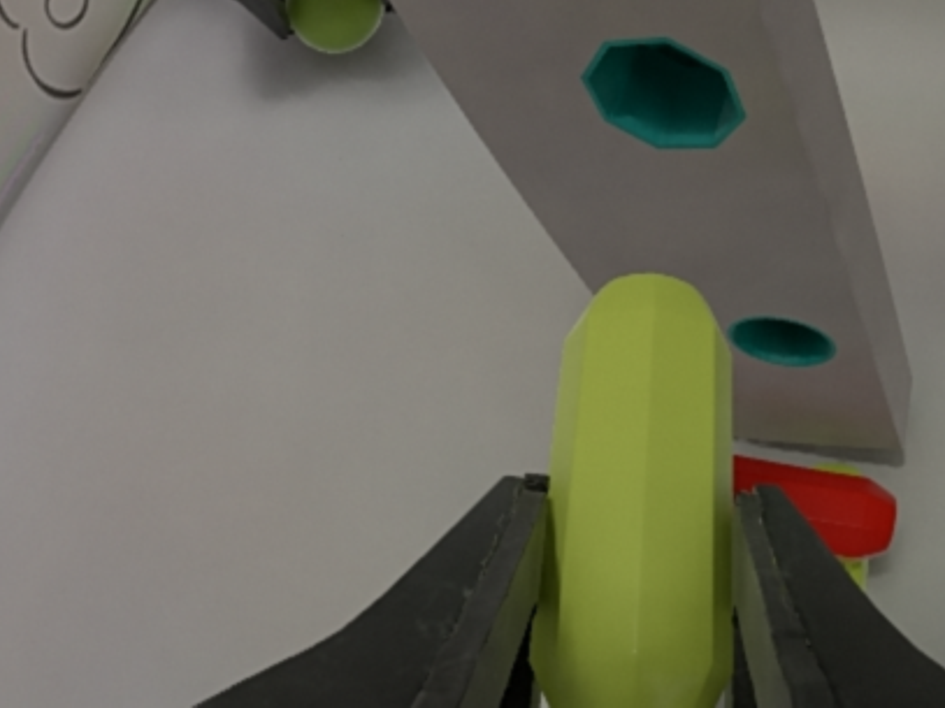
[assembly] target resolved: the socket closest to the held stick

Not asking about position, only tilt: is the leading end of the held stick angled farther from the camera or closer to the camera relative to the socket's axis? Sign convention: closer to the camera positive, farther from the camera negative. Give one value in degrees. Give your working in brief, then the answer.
If it were straight, the held stick would be seen about 64° from end-on
It's seen about 57° from end-on
Its tail end leans 64 - 57 = 7° closer to the camera, so its leading end points farther from the camera
Final answer: -7
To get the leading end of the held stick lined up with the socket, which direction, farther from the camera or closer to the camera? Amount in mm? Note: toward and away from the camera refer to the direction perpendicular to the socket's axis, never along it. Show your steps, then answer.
Leading end at (651, 300), socket at (662, 97)
Gap along the axis ≈ 24.2 mm
Pushed straight in, it lands at (696, 152)
Its miss has a component of 41.3 px farther from the camera
Scale that way ≈ 4.52 px/mm
Offset = 41.3 / 4.52 = 9.1 mm
Final answer: closer, 9.1 mm
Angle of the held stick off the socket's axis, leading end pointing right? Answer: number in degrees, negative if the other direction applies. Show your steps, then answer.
Leading end at (651, 300)
30 mm back along its center line: (637, 531)
If it were straight, that would be at (580, 528)
The difference has a component of 53.6 px right
At about 9.4 px/mm, that's 53.6 / 9.4 = 5.7 mm
Its tail end leans asin(5.7 / 30) = 11° that way, so its leading end points left
Final answer: -11
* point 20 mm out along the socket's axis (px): (618, 220)
